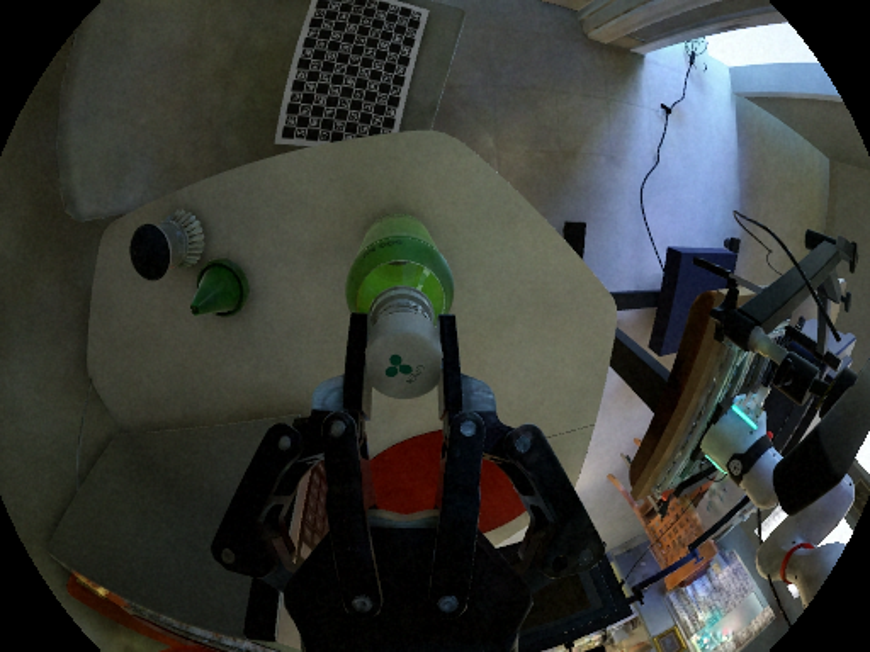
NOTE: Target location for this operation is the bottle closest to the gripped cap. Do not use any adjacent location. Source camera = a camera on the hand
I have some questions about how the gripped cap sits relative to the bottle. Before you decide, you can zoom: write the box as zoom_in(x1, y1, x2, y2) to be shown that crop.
zoom_in(310, 250, 480, 420)
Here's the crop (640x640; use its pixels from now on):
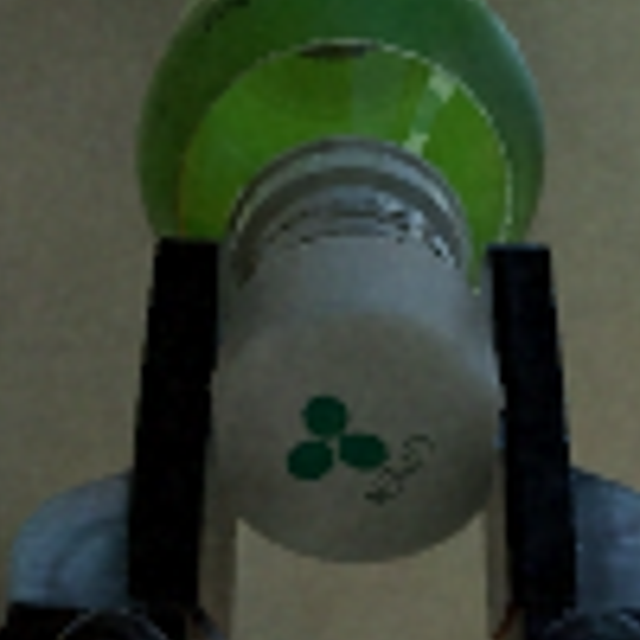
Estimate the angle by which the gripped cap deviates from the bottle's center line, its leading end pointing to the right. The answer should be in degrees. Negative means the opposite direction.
3
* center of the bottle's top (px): (352, 325)
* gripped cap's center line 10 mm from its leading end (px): (356, 408)
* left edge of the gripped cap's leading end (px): (219, 365)
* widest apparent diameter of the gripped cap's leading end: 279 px
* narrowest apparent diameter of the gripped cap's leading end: 244 px
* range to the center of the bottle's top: 14.1 cm
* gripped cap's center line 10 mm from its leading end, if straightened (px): (362, 408)
